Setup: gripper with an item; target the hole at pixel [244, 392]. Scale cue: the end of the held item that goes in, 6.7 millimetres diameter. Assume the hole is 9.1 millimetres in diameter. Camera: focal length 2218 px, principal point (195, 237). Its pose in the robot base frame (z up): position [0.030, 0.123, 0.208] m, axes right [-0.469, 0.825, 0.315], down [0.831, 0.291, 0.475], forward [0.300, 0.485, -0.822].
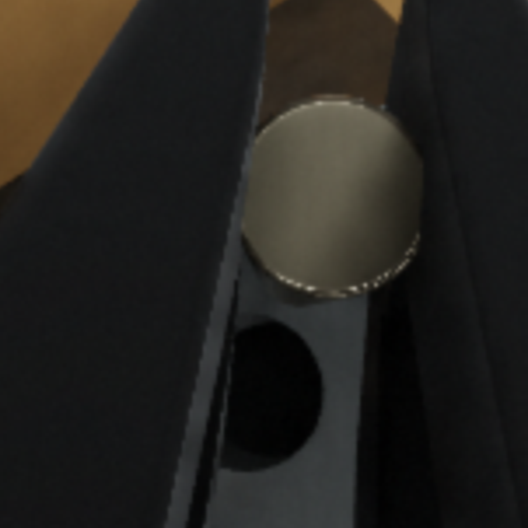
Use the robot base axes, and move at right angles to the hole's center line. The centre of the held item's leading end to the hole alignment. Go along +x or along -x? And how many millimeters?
+x, 7.6 mm
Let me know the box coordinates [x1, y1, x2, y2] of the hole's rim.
[166, 312, 323, 471]
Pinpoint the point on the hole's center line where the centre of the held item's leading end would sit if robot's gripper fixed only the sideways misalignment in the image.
(239, 392)
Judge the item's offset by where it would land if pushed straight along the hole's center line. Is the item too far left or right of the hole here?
right
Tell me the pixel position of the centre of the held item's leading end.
(299, 261)
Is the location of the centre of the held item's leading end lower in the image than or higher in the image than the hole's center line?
Higher
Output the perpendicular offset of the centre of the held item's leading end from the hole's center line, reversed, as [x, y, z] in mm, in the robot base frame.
[7.6, -0.7, 2.5]
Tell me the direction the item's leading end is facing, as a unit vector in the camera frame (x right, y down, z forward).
[0.02, 0.07, 1.00]
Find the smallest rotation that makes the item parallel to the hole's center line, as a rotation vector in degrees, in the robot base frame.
[4, 2, 3]
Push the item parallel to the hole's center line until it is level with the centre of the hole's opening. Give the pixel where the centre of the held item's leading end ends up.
(302, 264)
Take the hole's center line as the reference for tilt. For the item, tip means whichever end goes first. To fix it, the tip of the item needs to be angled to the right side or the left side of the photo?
It needs to be angled to the right side.
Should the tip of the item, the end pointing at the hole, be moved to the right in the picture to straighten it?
Yes
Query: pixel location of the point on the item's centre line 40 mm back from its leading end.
(331, 196)
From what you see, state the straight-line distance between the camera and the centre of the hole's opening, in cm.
12.8 cm
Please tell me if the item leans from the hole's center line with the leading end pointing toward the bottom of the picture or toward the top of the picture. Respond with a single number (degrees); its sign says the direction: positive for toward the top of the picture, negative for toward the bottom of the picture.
-1
